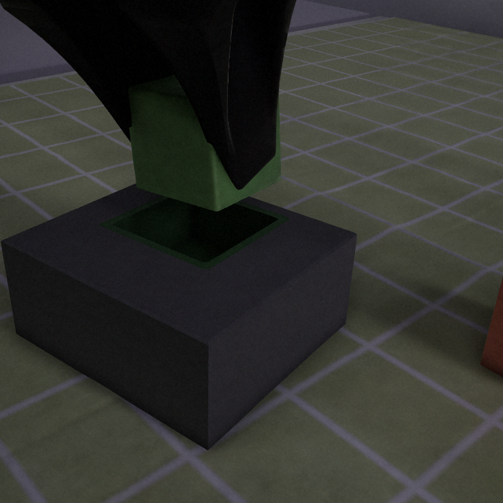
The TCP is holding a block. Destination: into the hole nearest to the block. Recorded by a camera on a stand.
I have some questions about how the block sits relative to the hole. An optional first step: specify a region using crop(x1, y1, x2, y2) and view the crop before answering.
crop(70, 70, 360, 360)
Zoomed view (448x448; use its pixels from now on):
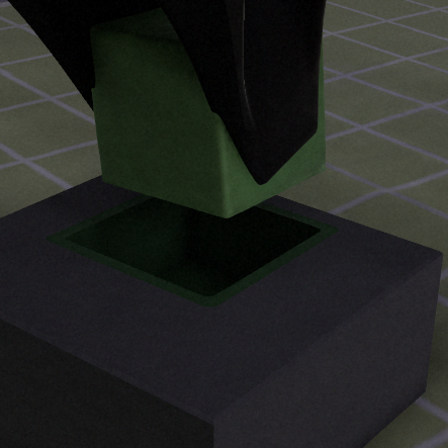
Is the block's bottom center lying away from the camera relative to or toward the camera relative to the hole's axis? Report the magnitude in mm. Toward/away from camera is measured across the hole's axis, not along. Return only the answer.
5 mm away
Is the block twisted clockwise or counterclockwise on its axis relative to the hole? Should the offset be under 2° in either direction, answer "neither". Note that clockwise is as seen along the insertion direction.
neither
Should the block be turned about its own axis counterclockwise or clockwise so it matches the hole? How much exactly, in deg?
1° counterclockwise
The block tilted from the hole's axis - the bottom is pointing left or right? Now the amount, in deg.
3° right
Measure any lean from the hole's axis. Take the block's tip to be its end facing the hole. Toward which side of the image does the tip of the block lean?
Right
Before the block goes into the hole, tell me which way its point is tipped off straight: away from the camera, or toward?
Toward
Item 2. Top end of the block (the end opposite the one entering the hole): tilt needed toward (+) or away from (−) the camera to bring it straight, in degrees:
3°
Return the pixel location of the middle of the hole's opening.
[195, 233]
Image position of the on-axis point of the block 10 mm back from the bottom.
[213, 131]
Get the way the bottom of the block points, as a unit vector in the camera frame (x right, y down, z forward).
[0.01, 0.89, 0.45]
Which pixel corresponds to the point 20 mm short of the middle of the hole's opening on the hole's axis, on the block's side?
[195, 148]
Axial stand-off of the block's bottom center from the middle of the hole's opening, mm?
12 mm
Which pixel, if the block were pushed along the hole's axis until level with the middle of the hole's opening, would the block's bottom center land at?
[215, 224]
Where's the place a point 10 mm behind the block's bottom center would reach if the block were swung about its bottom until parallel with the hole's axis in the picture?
[215, 131]
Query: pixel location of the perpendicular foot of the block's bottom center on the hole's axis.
[195, 183]
